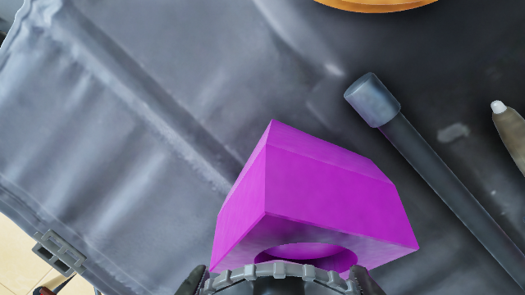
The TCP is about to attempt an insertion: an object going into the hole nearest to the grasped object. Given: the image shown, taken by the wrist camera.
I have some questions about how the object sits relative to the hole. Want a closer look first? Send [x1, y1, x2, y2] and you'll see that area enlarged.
[140, 5, 430, 295]
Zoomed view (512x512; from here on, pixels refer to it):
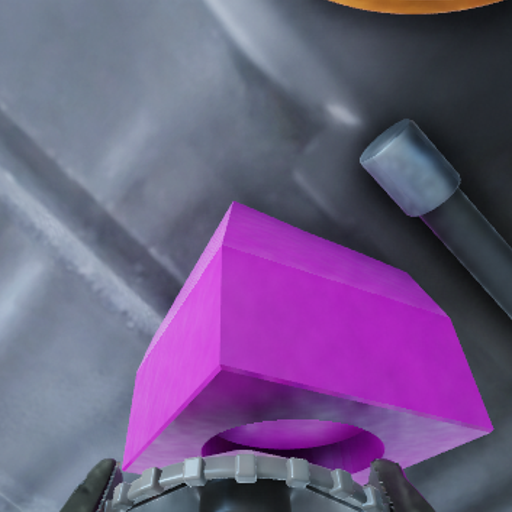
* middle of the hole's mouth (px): (290, 455)
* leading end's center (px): (244, 462)
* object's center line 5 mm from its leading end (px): (244, 487)
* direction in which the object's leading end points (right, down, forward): [0.03, -0.63, 0.78]
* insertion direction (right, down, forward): [0.02, -0.74, 0.68]
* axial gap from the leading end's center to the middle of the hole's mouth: 6.2 mm
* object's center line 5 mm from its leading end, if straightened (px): (244, 488)
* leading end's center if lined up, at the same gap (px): (293, 483)
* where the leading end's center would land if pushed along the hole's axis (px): (243, 433)
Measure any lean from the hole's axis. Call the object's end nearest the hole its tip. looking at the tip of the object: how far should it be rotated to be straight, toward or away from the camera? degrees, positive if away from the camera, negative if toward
-8°
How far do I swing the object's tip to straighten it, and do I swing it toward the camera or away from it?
8°, toward the camera
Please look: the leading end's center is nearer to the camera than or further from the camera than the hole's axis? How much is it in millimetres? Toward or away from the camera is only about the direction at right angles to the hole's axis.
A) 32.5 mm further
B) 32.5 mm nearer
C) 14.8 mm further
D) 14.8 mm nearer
D
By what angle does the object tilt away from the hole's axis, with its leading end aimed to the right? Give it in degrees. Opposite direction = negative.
0
